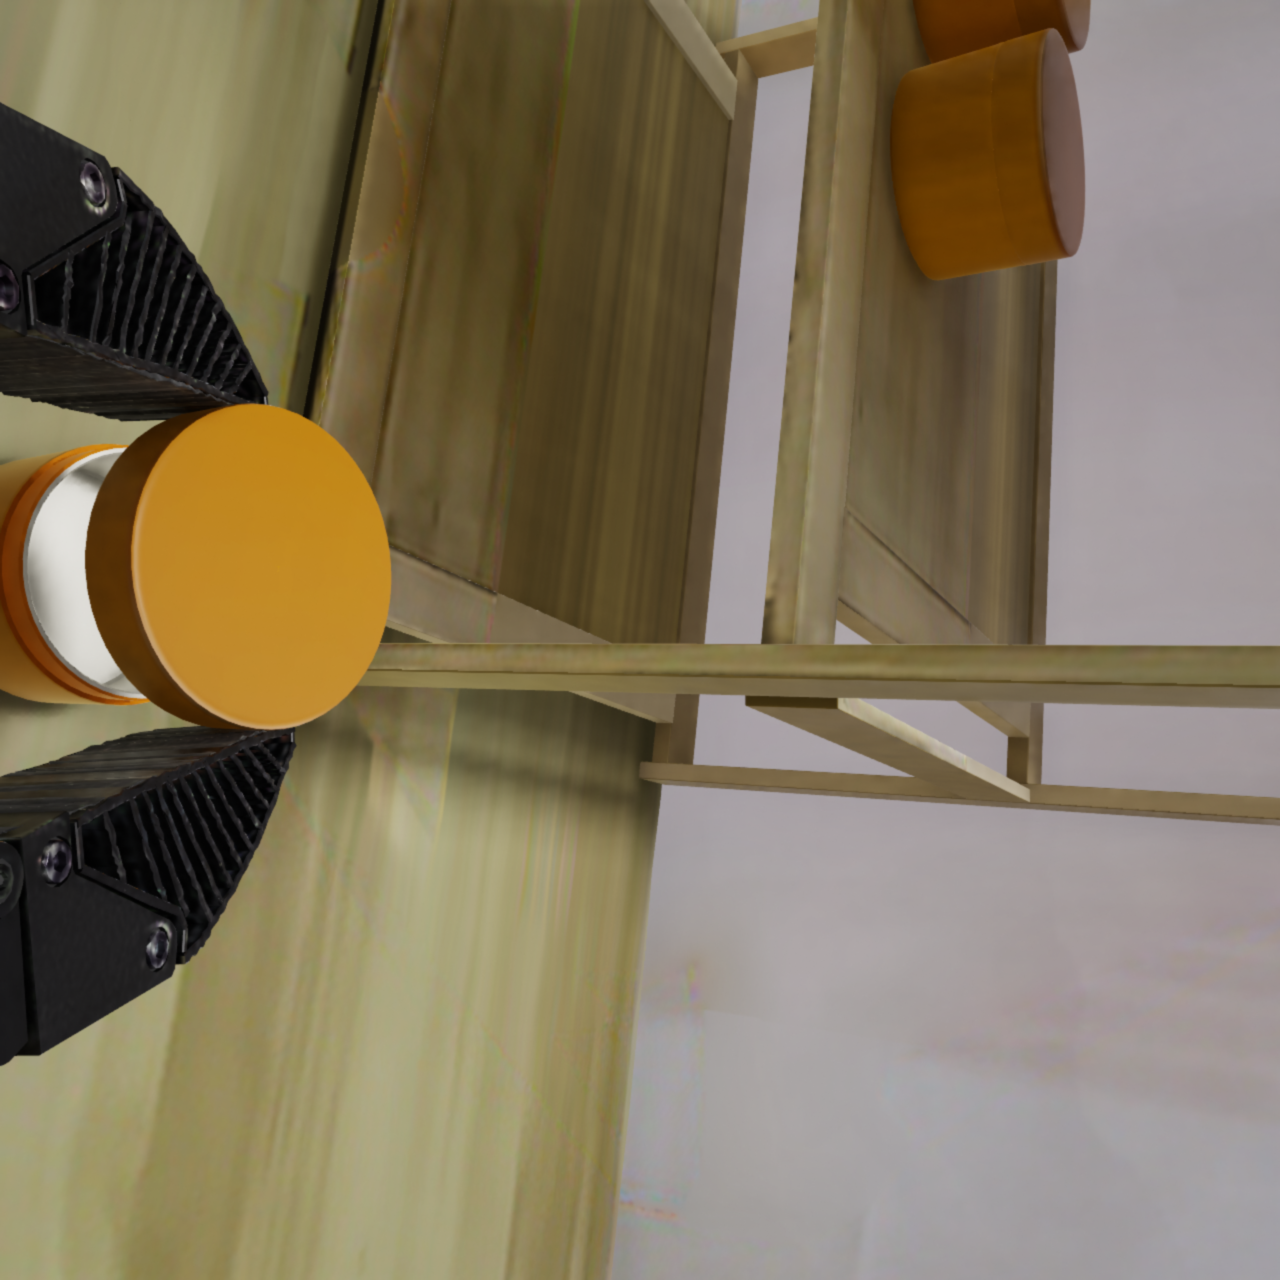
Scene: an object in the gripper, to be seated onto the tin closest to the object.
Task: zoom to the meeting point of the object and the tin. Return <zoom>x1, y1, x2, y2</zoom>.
<zoom>0, 410, 500, 910</zoom>
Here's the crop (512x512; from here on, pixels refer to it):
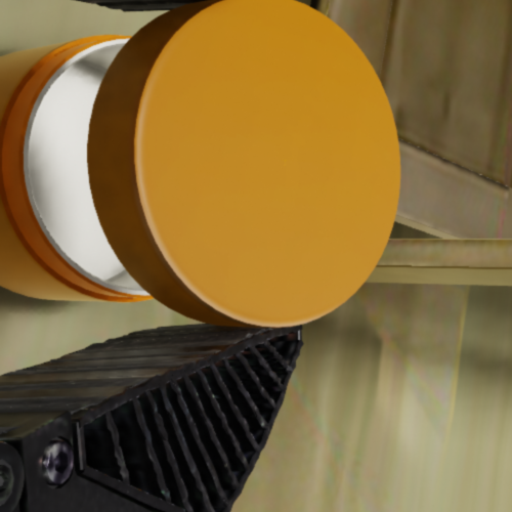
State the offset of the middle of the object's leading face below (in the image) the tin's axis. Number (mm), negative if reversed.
1
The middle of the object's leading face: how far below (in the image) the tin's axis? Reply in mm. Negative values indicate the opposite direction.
1
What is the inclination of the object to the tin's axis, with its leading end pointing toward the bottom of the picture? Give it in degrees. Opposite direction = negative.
-0.6
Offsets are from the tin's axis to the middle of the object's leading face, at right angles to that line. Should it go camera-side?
No.
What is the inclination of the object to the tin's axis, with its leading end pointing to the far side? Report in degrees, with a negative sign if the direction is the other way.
0.0
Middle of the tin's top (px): [149, 167]
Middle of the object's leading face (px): [237, 164]
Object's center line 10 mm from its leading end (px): [280, 161]
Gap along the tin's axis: 44 mm
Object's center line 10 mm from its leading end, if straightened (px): [280, 161]
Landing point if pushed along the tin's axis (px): [77, 177]
